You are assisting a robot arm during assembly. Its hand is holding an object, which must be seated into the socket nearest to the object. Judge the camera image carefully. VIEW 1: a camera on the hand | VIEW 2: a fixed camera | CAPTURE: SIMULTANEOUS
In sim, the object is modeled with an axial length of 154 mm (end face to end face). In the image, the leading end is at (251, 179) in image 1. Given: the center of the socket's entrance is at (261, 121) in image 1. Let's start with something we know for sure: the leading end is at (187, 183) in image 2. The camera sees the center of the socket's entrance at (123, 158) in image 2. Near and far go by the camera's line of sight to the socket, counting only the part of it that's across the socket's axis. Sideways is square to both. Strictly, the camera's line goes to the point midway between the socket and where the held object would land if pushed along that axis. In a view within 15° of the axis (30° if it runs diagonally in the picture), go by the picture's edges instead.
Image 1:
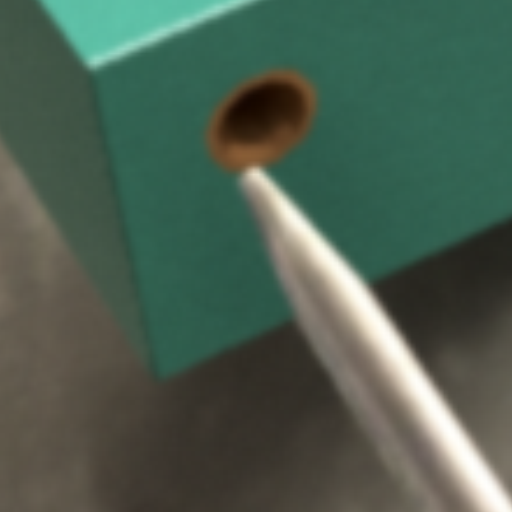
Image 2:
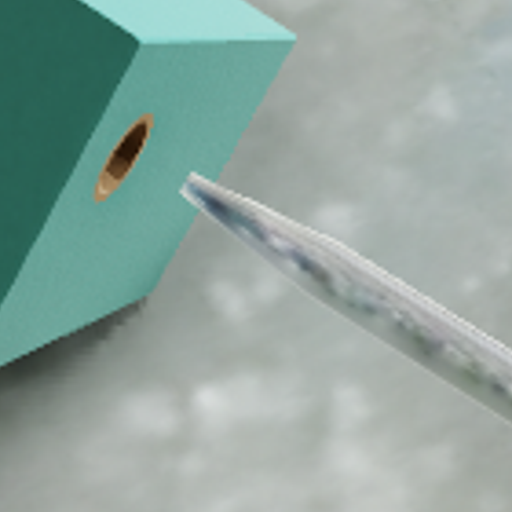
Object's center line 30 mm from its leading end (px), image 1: (442, 472)
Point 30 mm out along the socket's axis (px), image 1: (472, 391)
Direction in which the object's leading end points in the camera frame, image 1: [-0.36, -0.52, 0.78]
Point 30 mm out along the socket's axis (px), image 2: (404, 344)
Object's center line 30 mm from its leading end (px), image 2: (483, 370)
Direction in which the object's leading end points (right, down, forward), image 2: [-0.83, -0.54, 0.11]
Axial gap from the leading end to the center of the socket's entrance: 7.0 mm
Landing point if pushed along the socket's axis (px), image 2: (119, 138)
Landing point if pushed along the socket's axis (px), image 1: (207, 121)
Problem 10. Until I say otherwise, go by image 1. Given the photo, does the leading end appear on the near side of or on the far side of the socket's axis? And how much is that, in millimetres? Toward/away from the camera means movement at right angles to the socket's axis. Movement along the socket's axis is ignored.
Near side, 3.6 mm
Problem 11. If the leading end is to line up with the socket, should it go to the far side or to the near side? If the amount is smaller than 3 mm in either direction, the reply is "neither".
Far side
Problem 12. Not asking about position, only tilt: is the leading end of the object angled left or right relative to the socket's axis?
Right
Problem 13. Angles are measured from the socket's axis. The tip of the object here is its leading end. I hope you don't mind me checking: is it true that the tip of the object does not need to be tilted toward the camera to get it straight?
No
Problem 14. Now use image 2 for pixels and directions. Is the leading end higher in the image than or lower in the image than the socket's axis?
Higher
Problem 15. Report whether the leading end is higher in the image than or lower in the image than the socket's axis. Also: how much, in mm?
Higher, 1.2 mm
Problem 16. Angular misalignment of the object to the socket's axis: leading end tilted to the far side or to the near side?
Far side
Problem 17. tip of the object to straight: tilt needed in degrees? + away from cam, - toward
-4.0°
